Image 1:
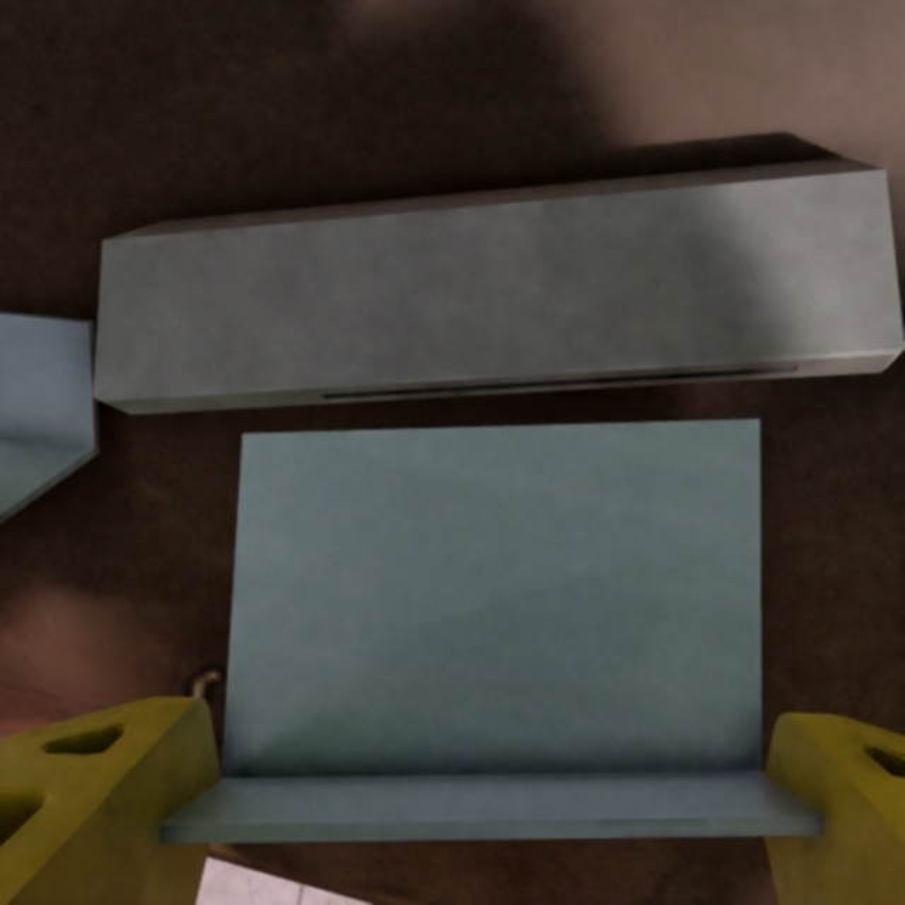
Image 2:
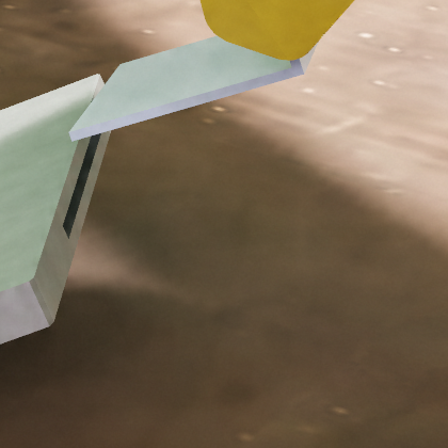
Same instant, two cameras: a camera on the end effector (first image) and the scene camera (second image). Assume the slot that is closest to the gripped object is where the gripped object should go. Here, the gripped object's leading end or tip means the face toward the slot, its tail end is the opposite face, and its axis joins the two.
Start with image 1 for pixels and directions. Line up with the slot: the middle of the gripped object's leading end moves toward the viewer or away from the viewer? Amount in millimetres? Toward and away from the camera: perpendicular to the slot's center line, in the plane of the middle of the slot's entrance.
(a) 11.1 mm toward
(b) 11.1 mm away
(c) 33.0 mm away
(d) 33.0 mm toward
b
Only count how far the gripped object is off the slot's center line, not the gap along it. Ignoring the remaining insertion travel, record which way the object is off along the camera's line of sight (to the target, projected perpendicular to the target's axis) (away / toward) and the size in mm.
Toward, 11.1 mm
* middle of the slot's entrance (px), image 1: [548, 383]
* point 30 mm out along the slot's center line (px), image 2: [253, 107]
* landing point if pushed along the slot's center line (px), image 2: [54, 117]
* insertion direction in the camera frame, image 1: [-0.01, -0.98, 0.19]
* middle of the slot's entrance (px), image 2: [85, 169]
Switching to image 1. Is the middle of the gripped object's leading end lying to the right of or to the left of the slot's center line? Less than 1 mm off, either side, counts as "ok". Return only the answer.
left
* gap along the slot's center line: 7.7 mm
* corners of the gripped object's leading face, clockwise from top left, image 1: [241, 433], [759, 418], [756, 421], [245, 435]
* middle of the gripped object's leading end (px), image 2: [97, 100]
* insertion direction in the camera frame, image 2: [-0.92, 0.35, 0.21]
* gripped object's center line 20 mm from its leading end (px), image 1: [503, 614]
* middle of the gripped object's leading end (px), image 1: [498, 427]
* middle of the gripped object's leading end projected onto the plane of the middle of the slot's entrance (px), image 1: [496, 359]
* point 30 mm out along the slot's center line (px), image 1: [557, 636]
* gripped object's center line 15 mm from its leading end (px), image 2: [184, 74]
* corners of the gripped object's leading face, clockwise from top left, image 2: [120, 64], [122, 72], [71, 141], [68, 132]
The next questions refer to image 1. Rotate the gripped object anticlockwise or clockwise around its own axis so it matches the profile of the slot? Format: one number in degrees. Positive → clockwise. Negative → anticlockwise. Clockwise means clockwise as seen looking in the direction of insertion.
-8
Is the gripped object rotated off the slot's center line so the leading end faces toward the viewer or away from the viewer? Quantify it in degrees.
4° toward
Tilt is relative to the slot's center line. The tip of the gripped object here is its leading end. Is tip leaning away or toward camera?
toward
